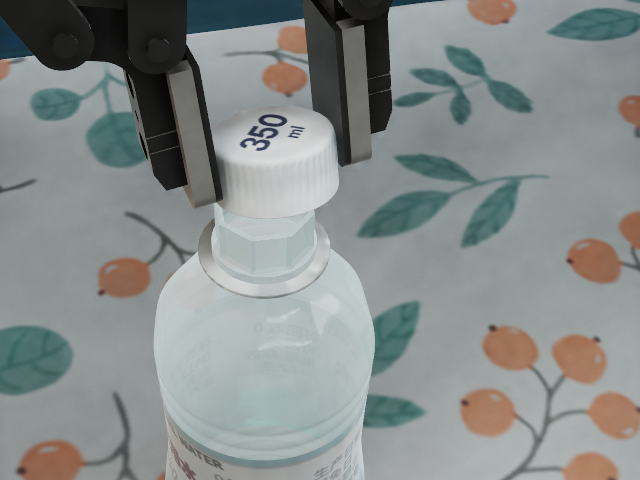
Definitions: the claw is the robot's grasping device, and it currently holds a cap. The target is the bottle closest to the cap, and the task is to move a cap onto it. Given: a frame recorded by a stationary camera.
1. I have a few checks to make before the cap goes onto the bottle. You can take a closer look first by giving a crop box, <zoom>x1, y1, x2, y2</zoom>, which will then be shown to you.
<zoom>150, 80, 380, 310</zoom>
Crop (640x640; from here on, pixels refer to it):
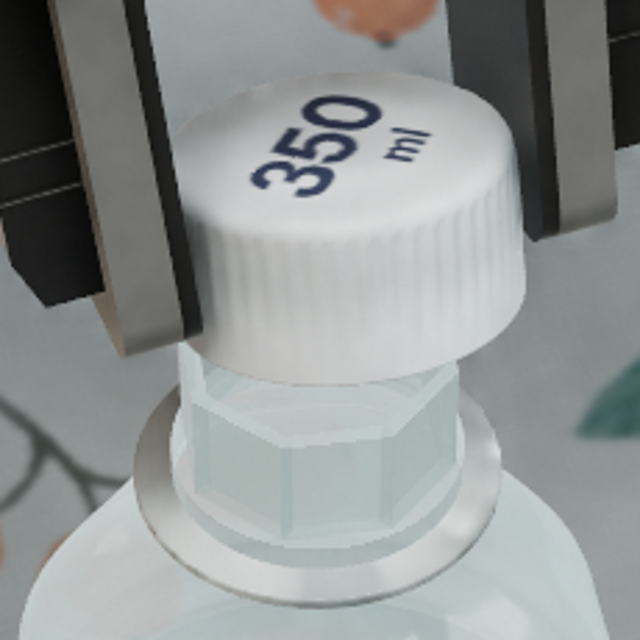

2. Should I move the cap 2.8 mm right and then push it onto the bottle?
No. That move goes the wrong way. Swing the cap's rear end 5° right and 14° closer to the camera, pivoting on its lower end. Shift the cap 2.8 mm left. Then guide it straight on.

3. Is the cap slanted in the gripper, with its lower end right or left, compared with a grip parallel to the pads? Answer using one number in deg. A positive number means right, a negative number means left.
-4

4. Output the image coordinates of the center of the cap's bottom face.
[349, 298]

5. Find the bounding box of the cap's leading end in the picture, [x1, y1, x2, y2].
[173, 215, 525, 388]

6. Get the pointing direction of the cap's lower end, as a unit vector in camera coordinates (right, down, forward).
[0.07, 0.85, 0.52]

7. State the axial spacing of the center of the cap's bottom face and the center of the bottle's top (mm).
6.3 mm

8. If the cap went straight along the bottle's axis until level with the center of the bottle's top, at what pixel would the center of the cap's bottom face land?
[349, 352]

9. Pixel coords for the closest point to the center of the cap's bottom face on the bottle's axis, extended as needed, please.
[316, 294]
